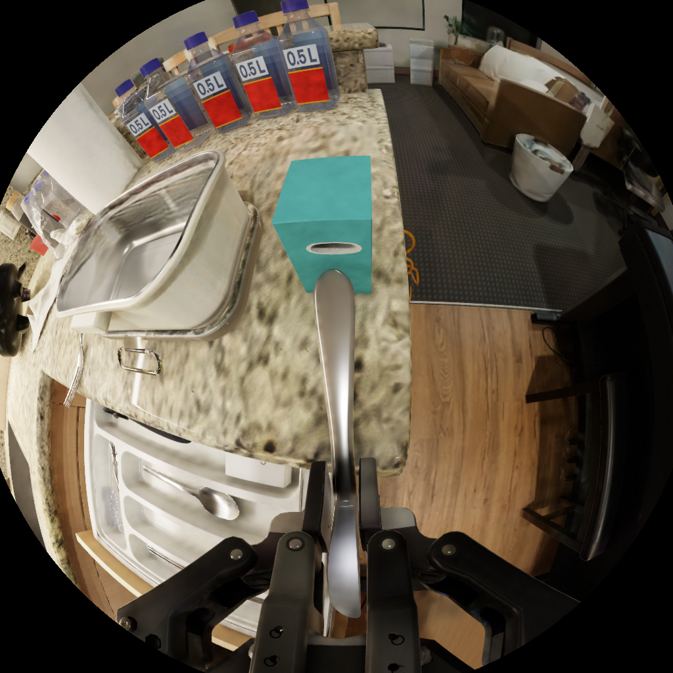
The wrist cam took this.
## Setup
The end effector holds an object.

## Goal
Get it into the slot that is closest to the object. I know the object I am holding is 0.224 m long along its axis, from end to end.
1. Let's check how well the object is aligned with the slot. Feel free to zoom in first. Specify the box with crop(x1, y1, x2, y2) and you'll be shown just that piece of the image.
crop(180, 190, 430, 440)
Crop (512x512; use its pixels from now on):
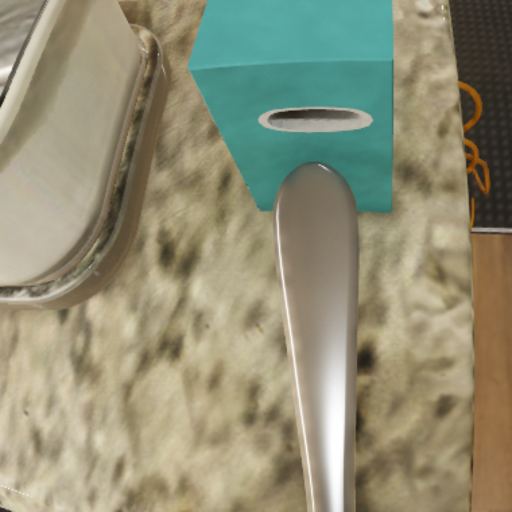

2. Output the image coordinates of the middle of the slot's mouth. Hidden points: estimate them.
[314, 120]

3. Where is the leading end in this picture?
[312, 162]

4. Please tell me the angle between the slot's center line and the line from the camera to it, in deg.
54

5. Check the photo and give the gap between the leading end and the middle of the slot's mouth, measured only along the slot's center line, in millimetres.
5.8

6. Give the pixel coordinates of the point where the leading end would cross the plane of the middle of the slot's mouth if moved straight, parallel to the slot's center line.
[314, 141]

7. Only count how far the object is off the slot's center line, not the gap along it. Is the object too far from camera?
Yes

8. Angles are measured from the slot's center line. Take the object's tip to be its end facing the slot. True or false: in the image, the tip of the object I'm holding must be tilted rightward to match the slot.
True

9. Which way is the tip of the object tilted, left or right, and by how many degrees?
Left, 7 degrees

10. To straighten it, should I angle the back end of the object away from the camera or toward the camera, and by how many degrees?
Toward the camera, 9 degrees

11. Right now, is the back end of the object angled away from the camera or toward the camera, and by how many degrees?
Away from the camera, 9 degrees
